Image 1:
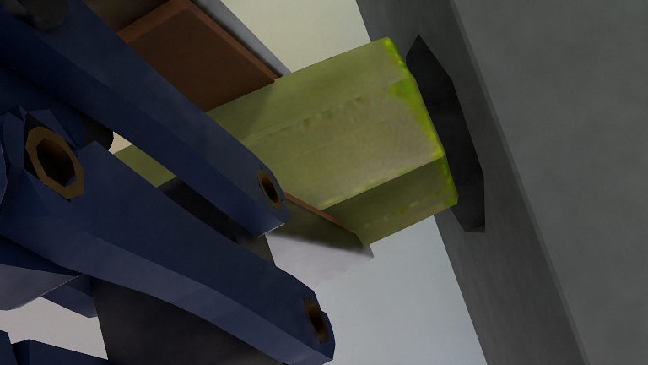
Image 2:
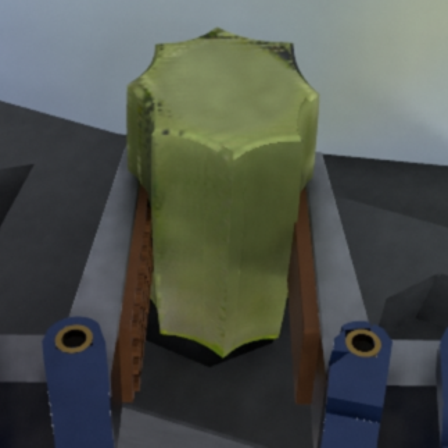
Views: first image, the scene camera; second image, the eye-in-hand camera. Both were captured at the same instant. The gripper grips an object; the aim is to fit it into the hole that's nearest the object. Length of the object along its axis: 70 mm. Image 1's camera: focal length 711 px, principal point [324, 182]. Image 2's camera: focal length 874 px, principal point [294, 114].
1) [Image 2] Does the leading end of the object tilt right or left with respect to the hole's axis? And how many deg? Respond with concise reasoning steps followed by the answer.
Leading end at [220, 290]
50 mm back along its center line: [226, 154]
If it were straight, that would be at [228, 185]
The difference has a component of 3.8 px left
At about 4.76 px/mm, that's 3.8 / 4.76 = 0.8 mm
Its back end leans asin(0.8 / 50) = 1° that way, so its leading end points right
=> right, 1°
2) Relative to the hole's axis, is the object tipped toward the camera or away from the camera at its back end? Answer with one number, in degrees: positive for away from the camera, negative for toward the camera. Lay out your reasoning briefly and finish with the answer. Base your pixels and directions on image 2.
Leading end at [220, 290]
50 mm back along its center line: [226, 154]
If it were straight, that would be at [228, 185]
The difference has a component of 32.7 px away from the camera
At about 4.0 px/mm, that's 32.7 / 4.0 = 8.2 mm
Its back end leans asin(8.2 / 50) = 9° that way, so its leading end points toward the camera
=> 9
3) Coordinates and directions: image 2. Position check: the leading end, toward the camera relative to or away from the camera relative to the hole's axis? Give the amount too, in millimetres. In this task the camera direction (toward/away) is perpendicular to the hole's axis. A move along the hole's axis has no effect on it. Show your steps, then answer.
Image 2: leading end at [220, 290], hole at [207, 280]
Image 1: leading end at [423, 120], hole at [441, 136]
Let g be the gap along the axis, d the offset away from image 2's camera, and s the offset to the right in image 2
s ≈ 3.4 mm
In image 2 it looks -2.5 mm out along the axis: 0.44 g + 0.9 d - 0.02 s = -2.5
In image 1 it looks 2.4 mm out along the axis: 0.97 g + 0.24 d + 0.09 s = 2.4
Solving: g = 3.2 mm, d = -4.3 mm
=> toward, 4.3 mm
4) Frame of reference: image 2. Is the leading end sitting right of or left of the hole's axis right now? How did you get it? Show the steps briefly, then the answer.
Leading end at [220, 290], hole at [207, 280]
Gap along the axis ≈ 3.3 mm
Pushed straight in, it lands at [220, 296]
Its miss has a component of 13.3 px right
Scale that way ≈ 3.9 px/mm
Offset = 13.3 / 3.9 = 3.4 mm
=> right
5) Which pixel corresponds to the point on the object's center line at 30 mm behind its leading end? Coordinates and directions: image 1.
[295, 174]
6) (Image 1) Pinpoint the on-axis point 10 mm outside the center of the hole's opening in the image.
[398, 151]
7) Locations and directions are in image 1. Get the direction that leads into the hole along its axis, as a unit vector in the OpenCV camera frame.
[0.94, -0.32, 0.08]
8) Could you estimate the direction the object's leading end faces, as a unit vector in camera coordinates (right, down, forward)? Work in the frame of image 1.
[0.92, -0.39, -0.07]
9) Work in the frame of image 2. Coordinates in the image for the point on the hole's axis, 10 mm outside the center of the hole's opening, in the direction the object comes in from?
[208, 262]
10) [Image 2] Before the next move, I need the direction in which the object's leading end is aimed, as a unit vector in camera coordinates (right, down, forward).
[-0.08, 0.72, 0.69]
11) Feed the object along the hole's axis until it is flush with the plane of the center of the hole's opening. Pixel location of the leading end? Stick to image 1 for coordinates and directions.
[437, 115]
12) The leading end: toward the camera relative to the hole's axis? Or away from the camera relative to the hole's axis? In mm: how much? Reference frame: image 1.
toward, 2.7 mm
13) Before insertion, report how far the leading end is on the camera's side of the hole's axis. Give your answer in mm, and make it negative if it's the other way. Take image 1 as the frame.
2.7
